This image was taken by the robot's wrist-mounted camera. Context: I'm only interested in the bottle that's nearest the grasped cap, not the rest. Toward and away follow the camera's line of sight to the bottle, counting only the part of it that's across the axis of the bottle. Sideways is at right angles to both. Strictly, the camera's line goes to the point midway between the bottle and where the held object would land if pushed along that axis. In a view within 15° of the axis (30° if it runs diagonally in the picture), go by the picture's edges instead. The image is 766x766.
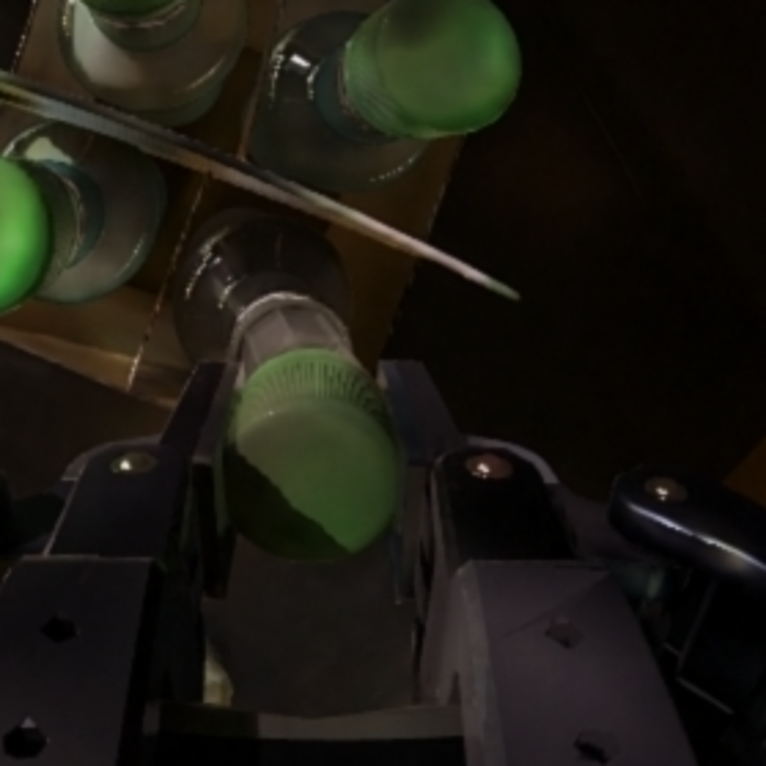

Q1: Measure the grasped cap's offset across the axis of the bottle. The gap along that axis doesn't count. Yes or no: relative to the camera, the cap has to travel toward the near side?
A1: Yes
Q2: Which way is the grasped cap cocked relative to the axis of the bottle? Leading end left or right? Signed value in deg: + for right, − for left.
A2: 9
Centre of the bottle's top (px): (307, 391)
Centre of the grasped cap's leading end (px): (311, 421)
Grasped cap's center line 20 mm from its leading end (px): (311, 480)
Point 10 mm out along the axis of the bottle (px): (319, 413)
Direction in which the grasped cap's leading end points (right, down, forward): [0.03, -0.34, 0.94]
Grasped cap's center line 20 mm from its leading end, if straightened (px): (337, 477)
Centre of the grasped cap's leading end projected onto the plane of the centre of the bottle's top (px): (308, 415)
